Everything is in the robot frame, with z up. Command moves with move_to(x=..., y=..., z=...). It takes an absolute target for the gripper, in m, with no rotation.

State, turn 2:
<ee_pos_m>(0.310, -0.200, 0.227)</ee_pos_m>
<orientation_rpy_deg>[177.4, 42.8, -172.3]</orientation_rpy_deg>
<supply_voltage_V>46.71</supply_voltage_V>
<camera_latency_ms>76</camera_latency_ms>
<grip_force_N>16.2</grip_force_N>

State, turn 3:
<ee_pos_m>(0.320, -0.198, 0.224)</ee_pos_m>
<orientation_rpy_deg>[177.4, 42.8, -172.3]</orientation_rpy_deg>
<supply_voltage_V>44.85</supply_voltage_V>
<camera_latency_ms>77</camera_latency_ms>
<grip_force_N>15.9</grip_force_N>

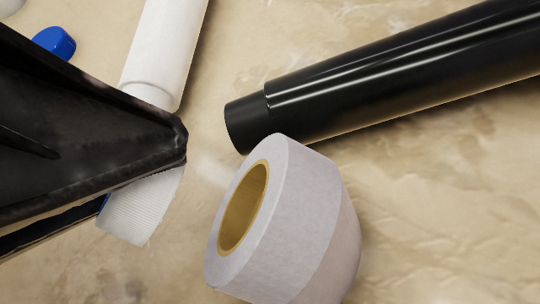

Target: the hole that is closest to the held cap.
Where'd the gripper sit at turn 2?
(0.310, -0.200, 0.227)
